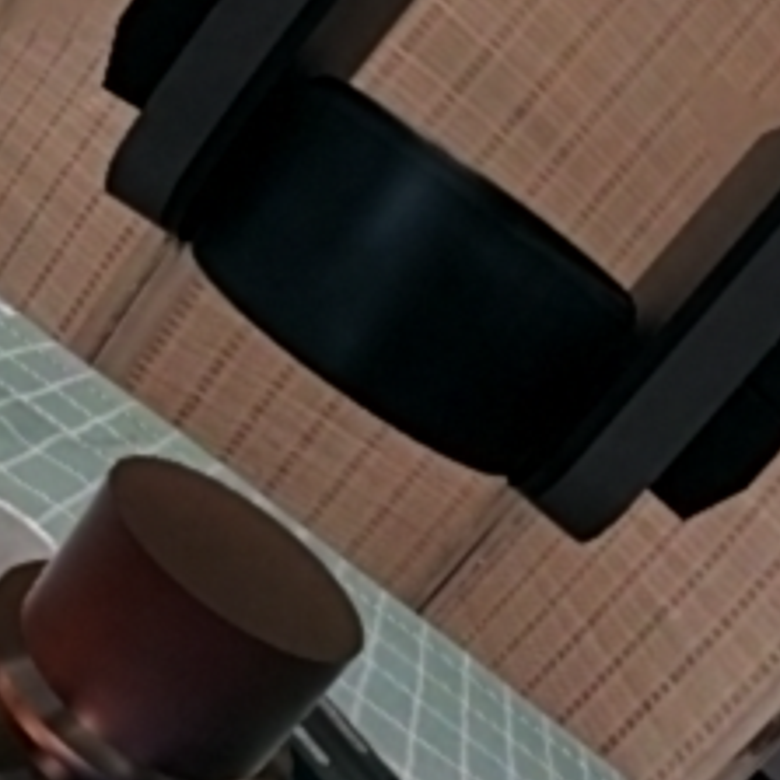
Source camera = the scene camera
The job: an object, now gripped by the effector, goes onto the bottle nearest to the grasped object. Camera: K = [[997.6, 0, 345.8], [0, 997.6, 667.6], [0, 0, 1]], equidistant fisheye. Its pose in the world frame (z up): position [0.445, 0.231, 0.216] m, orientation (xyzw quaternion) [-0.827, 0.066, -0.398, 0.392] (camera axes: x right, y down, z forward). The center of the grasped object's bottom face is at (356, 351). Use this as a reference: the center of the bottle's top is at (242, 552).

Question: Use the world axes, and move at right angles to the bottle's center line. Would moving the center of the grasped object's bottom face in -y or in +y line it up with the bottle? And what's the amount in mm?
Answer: -y, 3 mm
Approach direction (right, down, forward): [-0.61, 0.70, 0.38]
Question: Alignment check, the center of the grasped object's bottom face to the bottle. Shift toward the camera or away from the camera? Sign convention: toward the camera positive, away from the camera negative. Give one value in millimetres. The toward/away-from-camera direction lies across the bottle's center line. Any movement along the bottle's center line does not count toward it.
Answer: 2
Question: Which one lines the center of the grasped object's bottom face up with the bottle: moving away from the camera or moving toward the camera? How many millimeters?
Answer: Toward, 2 mm
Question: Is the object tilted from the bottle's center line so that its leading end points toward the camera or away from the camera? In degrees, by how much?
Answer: Away, 3 degrees
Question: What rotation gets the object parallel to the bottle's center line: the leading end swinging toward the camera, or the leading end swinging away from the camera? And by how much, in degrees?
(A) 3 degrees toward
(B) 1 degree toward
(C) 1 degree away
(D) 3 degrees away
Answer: A
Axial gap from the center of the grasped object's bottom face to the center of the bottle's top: 18 mm
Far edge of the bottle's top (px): (270, 512)
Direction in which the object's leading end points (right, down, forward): [-0.58, 0.69, 0.43]
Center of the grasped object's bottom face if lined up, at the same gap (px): (381, 374)
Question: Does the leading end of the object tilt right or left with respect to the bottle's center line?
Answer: Right
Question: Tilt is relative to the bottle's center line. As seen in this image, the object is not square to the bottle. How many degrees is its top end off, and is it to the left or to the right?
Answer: 2 degrees, to the left
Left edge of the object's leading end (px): (197, 239)
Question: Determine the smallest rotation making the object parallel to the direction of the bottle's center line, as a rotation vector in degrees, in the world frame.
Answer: [-1, 3, 0]
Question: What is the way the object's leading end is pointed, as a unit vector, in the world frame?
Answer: [0.06, 0.03, -1.00]
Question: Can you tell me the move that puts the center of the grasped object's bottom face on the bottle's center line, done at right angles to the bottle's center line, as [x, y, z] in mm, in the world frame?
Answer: [0.6, -3.3, 0.0]
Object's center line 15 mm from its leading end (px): (474, 197)
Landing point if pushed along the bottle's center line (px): (222, 525)
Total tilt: 4 degrees
